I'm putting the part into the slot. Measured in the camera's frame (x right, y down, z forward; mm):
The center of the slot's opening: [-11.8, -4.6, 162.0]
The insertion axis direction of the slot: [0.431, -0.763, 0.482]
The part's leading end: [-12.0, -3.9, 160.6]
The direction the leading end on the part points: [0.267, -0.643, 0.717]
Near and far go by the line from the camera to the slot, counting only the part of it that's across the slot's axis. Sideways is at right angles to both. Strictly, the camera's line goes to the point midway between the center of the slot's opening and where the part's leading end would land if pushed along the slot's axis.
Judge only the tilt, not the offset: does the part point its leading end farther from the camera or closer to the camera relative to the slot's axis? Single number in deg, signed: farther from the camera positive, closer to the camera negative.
+18

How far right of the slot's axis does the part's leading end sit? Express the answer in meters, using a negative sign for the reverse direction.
+0.0001

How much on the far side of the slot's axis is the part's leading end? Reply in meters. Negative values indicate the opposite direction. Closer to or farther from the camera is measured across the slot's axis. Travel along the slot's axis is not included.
-0.0010
